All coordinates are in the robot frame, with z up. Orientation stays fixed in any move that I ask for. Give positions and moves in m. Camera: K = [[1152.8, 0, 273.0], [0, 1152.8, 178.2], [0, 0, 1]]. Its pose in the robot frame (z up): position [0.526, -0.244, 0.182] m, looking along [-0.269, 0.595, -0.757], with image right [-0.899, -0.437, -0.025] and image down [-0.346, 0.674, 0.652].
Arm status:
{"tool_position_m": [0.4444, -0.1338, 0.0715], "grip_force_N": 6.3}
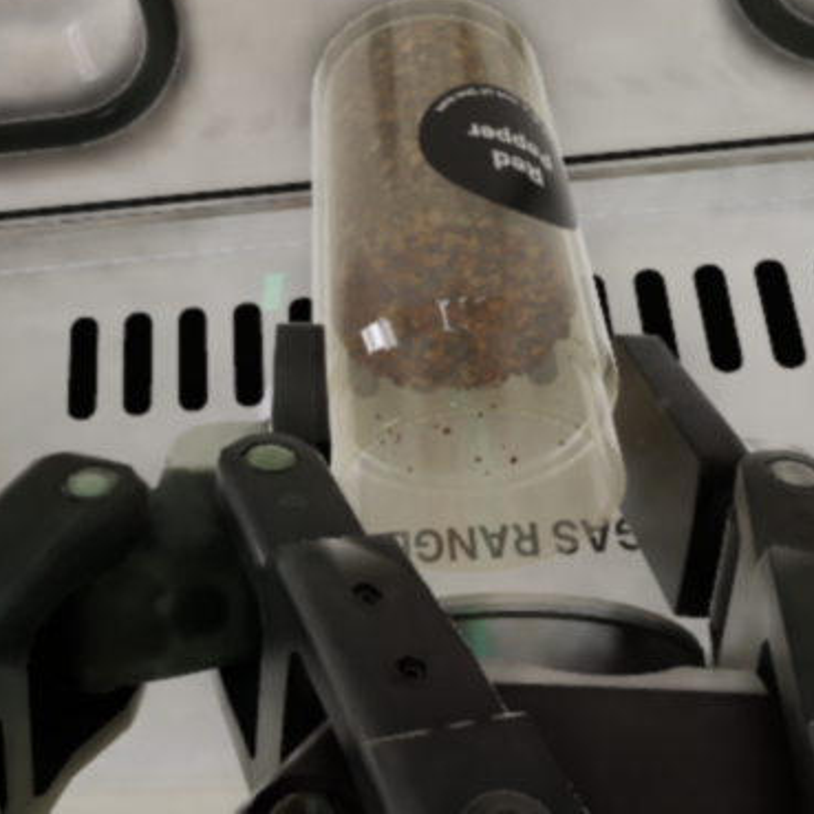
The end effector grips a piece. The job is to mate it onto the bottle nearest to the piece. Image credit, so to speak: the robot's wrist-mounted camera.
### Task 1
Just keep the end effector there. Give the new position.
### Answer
[0.4444, -0.1338, 0.0715]
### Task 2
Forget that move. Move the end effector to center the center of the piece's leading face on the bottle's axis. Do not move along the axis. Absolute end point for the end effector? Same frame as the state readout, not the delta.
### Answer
[0.4446, -0.1336, 0.0715]
